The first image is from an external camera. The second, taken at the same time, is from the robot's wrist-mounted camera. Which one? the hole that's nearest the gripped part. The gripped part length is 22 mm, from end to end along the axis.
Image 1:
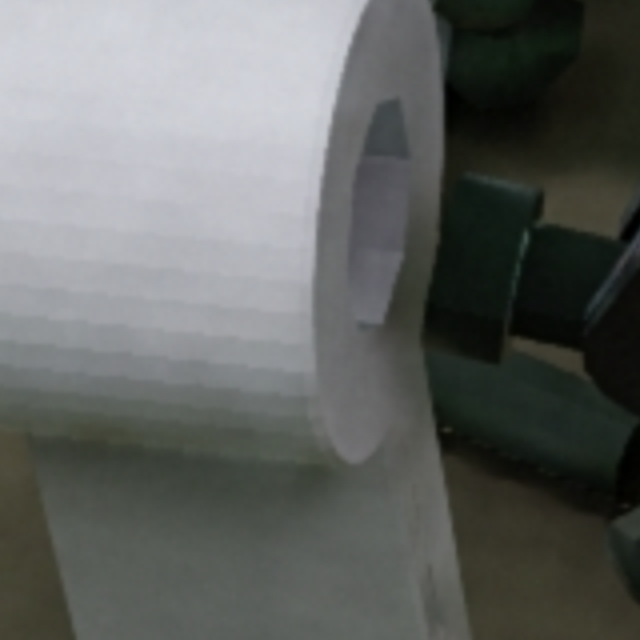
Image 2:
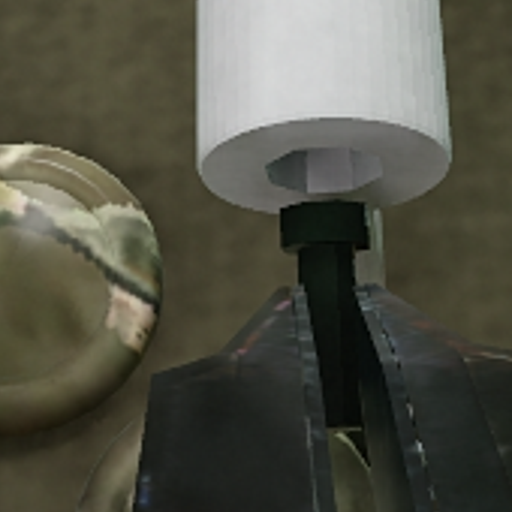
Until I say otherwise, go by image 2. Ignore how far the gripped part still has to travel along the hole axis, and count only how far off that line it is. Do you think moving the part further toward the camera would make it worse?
No
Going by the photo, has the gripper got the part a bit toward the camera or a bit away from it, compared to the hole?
A bit away from the camera, 2.6 mm.
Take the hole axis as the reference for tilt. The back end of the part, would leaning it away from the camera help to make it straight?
No
